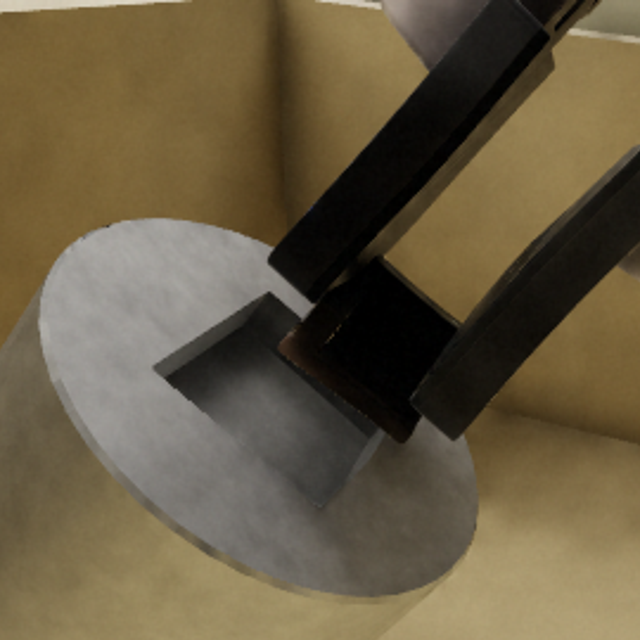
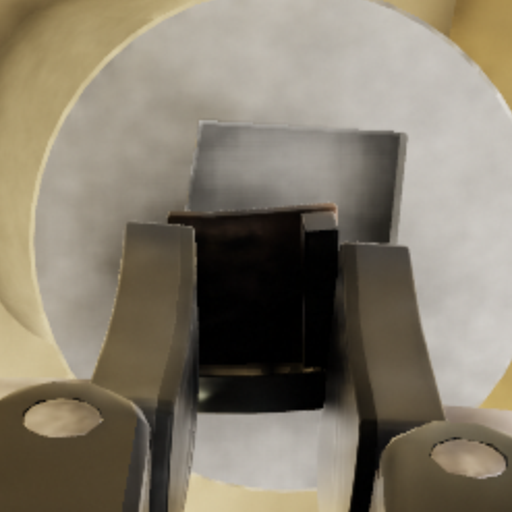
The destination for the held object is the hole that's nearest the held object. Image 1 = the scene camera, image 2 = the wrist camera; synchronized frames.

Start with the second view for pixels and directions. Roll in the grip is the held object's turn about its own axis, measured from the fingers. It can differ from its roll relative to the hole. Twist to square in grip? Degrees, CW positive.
+5°
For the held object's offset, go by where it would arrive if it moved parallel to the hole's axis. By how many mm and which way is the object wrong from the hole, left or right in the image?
4 mm left
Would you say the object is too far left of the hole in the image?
Yes
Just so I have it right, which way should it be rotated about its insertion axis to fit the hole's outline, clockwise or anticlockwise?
Clockwise
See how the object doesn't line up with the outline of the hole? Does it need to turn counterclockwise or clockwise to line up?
clockwise
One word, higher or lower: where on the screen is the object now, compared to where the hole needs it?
lower
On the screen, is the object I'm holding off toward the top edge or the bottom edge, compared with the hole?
bottom
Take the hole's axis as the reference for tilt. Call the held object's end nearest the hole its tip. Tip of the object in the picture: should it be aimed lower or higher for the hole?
lower
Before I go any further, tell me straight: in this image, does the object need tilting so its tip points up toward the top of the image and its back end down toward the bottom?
No
